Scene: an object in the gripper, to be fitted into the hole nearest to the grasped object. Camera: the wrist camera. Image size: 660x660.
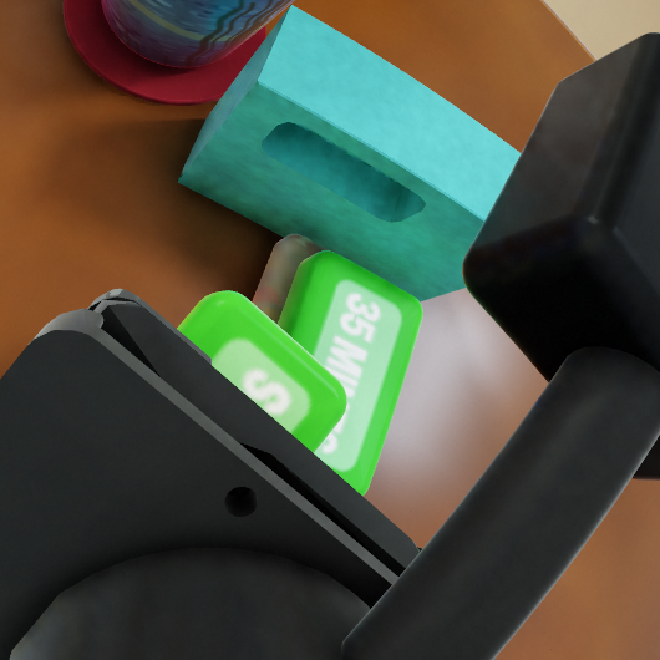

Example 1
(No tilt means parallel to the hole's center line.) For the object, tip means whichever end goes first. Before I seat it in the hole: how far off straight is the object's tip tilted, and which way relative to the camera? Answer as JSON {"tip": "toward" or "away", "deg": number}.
{"tip": "toward", "deg": 6.8}

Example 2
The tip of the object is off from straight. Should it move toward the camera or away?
away

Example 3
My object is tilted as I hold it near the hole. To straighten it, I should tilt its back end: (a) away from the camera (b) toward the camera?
b

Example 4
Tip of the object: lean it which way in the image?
Left

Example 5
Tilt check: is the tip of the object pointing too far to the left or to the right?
right

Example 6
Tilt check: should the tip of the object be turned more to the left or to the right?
left

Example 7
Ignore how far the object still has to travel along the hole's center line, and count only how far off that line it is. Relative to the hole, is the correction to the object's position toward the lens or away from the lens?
Away from the lens

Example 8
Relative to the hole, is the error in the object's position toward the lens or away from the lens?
Toward the lens

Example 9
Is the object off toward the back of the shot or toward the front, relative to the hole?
Toward the front

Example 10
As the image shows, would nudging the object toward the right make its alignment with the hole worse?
Yes

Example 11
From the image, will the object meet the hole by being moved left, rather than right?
Yes

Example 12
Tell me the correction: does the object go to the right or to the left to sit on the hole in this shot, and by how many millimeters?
To the left, 1 millimeter
